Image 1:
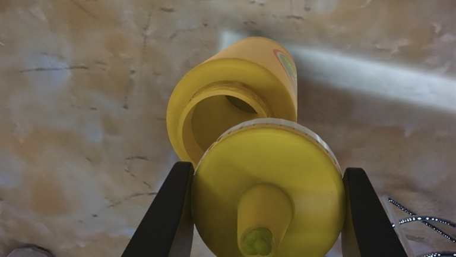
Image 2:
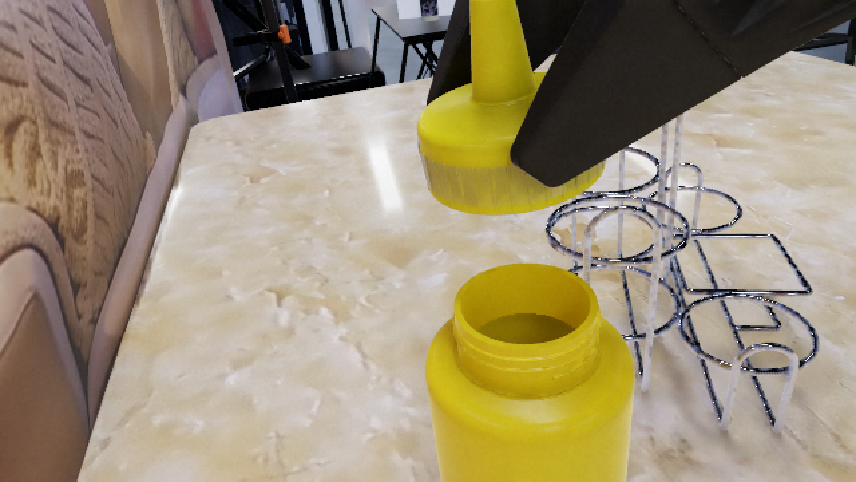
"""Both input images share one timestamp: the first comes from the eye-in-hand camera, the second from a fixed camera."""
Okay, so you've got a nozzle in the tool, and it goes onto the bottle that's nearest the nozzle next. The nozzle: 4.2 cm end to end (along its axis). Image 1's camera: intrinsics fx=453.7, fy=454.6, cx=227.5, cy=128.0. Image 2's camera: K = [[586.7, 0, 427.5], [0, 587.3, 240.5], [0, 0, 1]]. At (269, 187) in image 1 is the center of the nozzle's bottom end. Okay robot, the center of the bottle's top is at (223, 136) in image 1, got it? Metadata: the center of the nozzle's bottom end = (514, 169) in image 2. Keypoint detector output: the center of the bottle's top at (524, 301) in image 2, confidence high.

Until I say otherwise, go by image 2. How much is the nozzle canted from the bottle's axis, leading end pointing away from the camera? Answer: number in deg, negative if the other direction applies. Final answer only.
3
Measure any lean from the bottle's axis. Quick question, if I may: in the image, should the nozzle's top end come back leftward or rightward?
It should come back 5° rightward.
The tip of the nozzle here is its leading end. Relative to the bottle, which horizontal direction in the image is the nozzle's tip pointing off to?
Right
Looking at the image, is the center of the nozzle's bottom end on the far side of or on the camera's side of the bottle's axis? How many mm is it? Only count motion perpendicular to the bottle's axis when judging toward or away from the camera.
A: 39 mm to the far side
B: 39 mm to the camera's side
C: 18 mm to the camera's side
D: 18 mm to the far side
D
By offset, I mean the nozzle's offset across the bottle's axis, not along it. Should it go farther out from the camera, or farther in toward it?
Farther in toward the camera, 18 mm.
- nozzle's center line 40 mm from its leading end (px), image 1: (256, 251)
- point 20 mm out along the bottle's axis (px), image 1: (212, 156)
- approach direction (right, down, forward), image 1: [0.14, -0.26, 0.95]
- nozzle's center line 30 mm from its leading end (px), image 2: (495, 29)
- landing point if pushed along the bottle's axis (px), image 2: (517, 256)
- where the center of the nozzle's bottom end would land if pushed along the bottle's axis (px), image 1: (273, 160)
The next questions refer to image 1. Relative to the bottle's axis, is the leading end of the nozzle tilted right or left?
right
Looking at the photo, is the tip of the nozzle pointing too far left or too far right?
It's pointing too far right.
